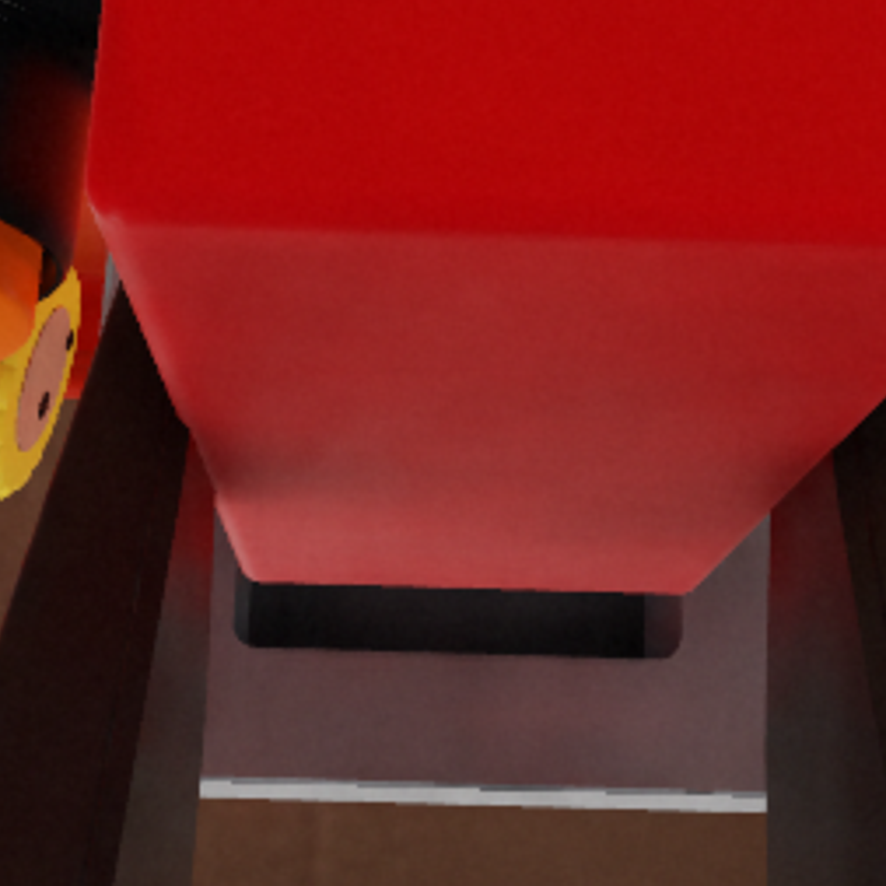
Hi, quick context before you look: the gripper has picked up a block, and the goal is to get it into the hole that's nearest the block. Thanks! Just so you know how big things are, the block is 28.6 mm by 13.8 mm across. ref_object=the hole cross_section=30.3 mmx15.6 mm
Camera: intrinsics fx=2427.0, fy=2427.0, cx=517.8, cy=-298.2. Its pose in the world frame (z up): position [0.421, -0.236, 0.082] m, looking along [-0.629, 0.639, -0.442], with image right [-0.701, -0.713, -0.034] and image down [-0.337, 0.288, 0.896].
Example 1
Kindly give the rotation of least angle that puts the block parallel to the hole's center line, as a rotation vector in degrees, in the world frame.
[0, 0, -1]
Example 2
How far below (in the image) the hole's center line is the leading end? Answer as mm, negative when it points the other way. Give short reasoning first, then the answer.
Leading end at [473, 474], hole at [461, 532]
Gap along the axis ≈ 15.1 mm
Pushed straight in, it lands at [463, 508]
Its miss has a component of 23.6 px toward the top of the picture
Scale that way ≈ 15.24 px/mm
Offset = 23.6 / 15.24 = 1.5 mm
=> -1.5
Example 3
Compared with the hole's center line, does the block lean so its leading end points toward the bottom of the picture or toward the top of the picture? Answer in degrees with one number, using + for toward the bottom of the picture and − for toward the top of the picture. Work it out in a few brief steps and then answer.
Leading end at [473, 474]
50 mm back along its center line: [511, 298]
If it were straight, that would be at [523, 301]
The difference has a component of 3.0 px toward the top of the picture
At about 22.47 px/mm, that's 3.0 / 22.47 = 0.1 mm
Its back end leans asin(0.1 / 50) = 0° that way
=> 0
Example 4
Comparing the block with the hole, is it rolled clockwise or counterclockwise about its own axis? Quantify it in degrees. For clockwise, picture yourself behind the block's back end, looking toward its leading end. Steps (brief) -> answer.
Across its leading end, its midline runs from [247, 467] to [698, 481]
Matched to the hole, that would run from [247, 467] to [698, 481]
So it's rolled about 0°
=> 0°
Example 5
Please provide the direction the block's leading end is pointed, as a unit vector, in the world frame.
[-0.68, 0.74, 0.00]
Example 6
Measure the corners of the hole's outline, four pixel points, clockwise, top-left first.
[248, 408], [680, 423], [681, 660], [231, 646]
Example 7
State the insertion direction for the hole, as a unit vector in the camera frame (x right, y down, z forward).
[-0.06, 0.44, 0.90]
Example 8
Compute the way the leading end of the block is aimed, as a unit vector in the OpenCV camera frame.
[-0.05, 0.44, 0.90]
